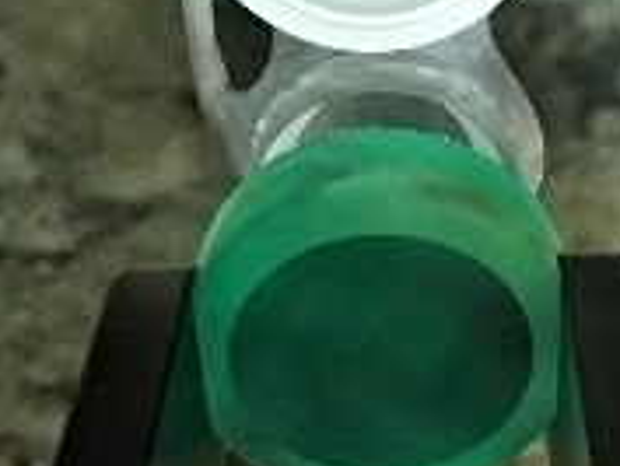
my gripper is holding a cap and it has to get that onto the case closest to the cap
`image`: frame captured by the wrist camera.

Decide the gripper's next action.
It's lined up and straight, so slide it straight on.

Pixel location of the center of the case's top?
[382, 206]

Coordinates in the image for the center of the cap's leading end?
[382, 284]

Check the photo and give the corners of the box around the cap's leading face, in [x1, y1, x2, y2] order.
[200, 126, 562, 421]

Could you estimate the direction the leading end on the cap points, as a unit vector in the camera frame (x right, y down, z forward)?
[-0.03, -0.38, 0.92]

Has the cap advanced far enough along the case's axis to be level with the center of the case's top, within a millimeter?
no

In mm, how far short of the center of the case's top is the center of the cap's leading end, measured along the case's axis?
12 mm

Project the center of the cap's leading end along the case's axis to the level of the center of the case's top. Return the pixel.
[384, 204]

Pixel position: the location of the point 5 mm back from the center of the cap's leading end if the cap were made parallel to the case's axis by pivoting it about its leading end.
[381, 324]

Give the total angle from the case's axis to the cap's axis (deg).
1°
